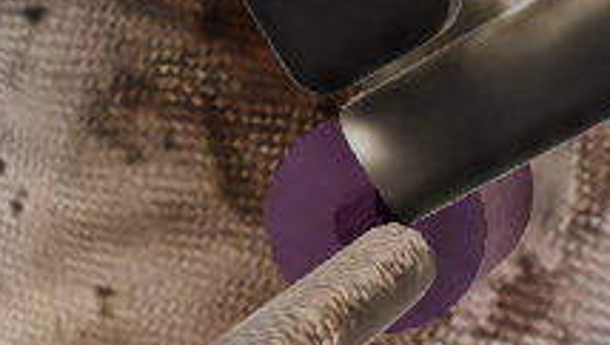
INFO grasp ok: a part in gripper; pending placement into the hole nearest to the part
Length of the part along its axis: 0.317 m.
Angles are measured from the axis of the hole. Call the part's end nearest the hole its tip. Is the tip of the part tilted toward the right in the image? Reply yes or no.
yes
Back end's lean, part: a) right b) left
b
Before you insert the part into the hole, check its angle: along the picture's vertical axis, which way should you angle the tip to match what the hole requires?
Down
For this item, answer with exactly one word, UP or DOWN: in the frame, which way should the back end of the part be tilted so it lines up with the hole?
UP
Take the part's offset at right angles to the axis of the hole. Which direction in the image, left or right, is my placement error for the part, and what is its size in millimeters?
Right, 11 mm
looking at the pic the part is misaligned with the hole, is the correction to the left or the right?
to the left
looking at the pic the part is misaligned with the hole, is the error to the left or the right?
to the right
